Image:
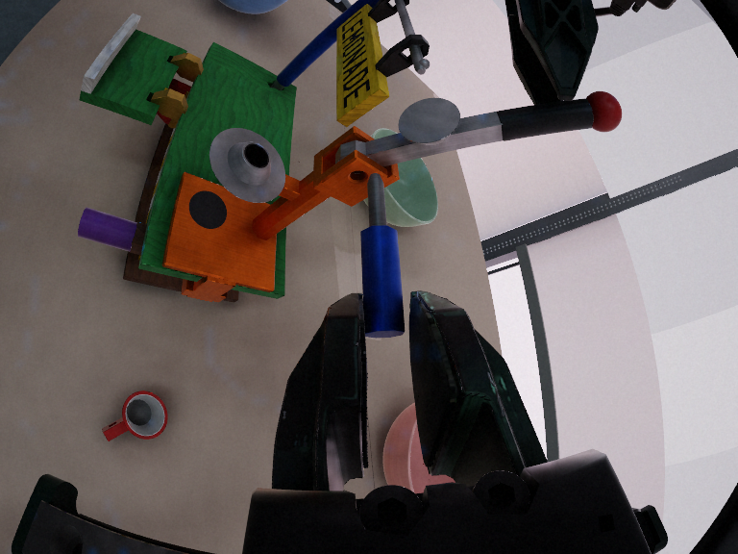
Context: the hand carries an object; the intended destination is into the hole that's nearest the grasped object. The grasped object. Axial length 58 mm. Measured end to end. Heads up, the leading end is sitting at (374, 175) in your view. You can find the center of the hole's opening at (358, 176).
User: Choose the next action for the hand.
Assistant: Shift the object 6.5 mm left and 9.1 mm farther from the camera. Then guide it straight in.
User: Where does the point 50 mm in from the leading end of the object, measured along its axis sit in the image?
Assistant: (382, 307)
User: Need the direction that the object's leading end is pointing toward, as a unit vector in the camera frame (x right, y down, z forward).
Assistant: [-0.04, -0.94, 0.34]
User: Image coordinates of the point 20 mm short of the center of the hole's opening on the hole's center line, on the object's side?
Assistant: (360, 219)
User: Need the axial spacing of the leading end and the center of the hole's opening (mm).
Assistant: 6.9 mm
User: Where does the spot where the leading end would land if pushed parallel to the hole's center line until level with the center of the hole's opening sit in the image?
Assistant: (373, 161)
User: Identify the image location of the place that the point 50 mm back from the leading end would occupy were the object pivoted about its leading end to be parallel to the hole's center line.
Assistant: (385, 308)
